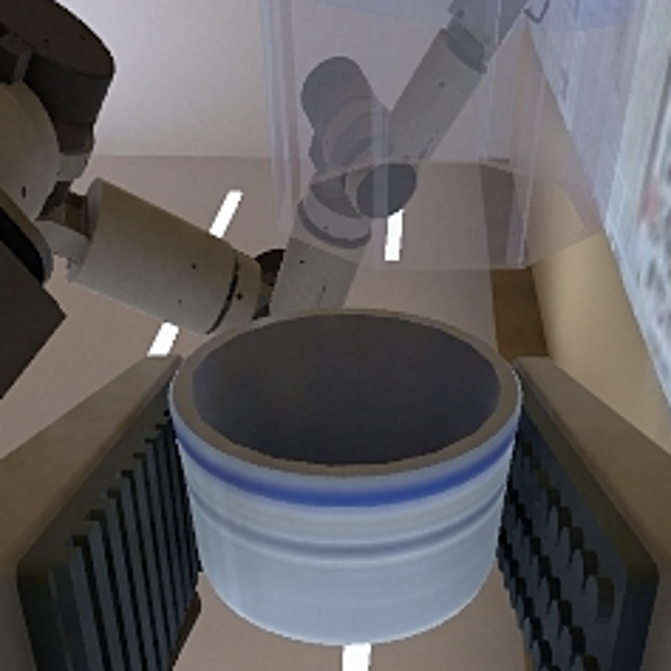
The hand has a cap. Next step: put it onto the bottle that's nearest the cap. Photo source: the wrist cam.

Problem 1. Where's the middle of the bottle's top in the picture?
(437, 207)
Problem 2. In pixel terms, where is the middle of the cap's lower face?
(346, 380)
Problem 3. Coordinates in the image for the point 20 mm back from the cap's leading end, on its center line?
(348, 544)
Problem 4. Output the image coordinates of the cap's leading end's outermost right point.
(521, 383)
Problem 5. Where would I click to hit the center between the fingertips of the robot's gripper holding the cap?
(349, 447)
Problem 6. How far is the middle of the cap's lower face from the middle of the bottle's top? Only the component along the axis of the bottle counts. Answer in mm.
14.8 mm
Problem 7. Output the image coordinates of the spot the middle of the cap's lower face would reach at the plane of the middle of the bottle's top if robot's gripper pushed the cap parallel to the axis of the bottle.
(342, 215)
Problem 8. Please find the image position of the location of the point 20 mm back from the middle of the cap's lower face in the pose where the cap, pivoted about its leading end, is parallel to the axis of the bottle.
(350, 542)
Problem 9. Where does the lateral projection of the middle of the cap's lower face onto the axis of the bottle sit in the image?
(429, 369)
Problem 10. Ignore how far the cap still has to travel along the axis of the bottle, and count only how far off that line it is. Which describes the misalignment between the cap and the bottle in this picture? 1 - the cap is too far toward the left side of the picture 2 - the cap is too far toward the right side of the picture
1
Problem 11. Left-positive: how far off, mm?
8.1 mm
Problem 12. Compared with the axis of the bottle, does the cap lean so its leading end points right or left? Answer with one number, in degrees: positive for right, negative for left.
+1
